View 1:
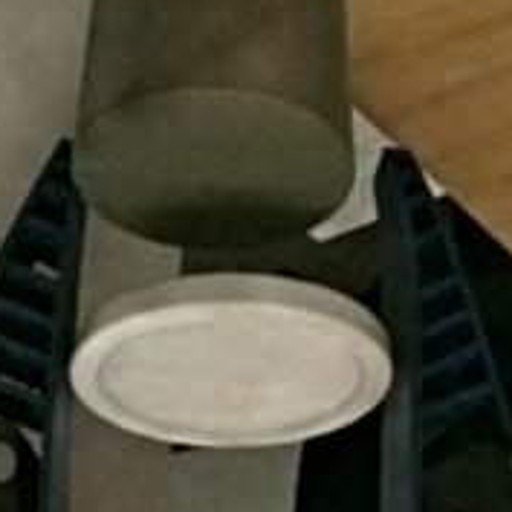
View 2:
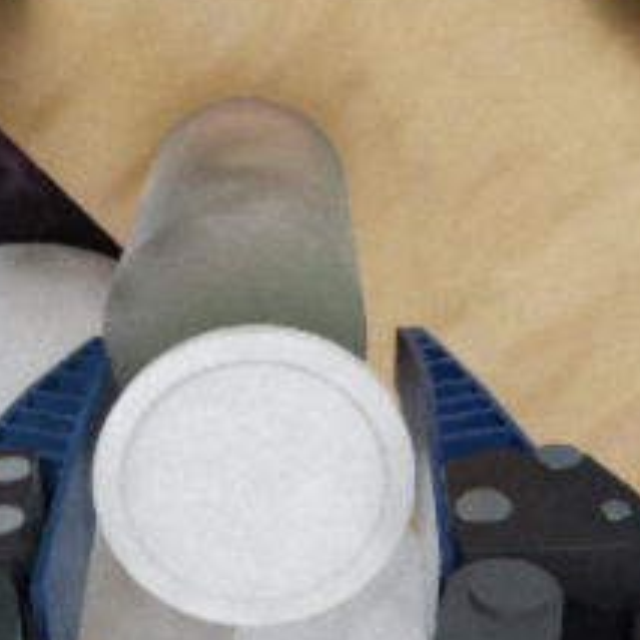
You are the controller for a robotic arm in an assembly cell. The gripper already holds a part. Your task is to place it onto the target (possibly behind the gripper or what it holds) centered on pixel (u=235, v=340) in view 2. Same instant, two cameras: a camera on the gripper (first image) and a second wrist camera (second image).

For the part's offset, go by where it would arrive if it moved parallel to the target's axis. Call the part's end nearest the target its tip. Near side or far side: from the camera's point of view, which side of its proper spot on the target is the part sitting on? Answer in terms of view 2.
Far side

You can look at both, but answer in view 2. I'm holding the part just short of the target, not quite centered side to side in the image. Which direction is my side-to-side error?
Rightward.

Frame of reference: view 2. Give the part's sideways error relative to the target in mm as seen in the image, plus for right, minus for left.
+3.7 mm

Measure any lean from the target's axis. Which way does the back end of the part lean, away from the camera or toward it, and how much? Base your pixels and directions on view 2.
Toward the camera, 4 degrees.

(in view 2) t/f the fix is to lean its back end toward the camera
false
